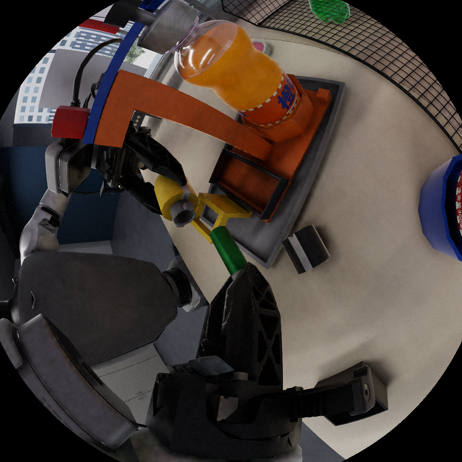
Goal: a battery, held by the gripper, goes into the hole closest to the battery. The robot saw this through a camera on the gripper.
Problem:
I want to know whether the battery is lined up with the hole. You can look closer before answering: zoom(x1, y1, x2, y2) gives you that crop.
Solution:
zoom(120, 160, 270, 310)
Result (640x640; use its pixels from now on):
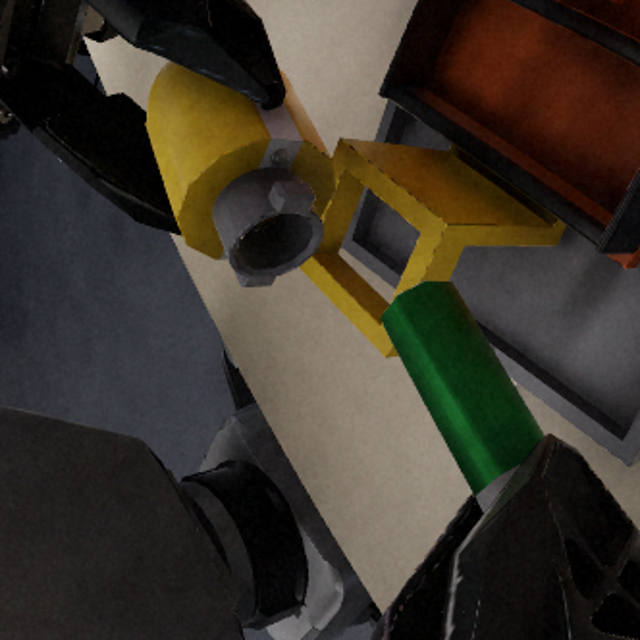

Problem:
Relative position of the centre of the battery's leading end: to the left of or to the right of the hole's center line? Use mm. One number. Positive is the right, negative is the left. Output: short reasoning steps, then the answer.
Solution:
Leading end at [417, 304], hole at [277, 246]
Gap along the axis ≈ 26.8 mm
Pushed straight in, it lands at [357, 198]
Its miss has a component of 93.1 px to the right
Scale that way ≈ 5.13 px/mm
Offset = 93.1 / 5.13 = 18.1 mm
=> 18.1

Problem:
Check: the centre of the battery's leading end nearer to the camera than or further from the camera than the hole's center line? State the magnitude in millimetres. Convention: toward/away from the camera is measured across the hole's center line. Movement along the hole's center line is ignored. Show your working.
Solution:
Leading end at [417, 304], hole at [277, 246]
Gap along the axis ≈ 26.8 mm
Pushed straight in, it lands at [357, 198]
Its miss has a component of 5.1 px nearer to the camera
Scale that way ≈ 3.12 px/mm
Offset = 5.1 / 3.12 = 1.6 mm
=> Nearer, 1.6 mm

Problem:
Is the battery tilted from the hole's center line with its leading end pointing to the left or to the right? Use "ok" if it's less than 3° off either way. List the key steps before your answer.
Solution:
Leading end at [417, 304]
30 mm back along its center line: [498, 447]
If it were straight, that would be at [499, 447]
The difference has a component of 1.0 px to the left
At about 6.23 px/mm, that's 1.0 / 6.23 = 0.2 mm
Its rear end leans asin(0.2 / 30) = 0° that way
=> ok

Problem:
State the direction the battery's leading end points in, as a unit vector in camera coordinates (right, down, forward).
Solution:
[-0.46, -0.76, 0.45]

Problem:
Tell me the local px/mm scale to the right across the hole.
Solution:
5.1
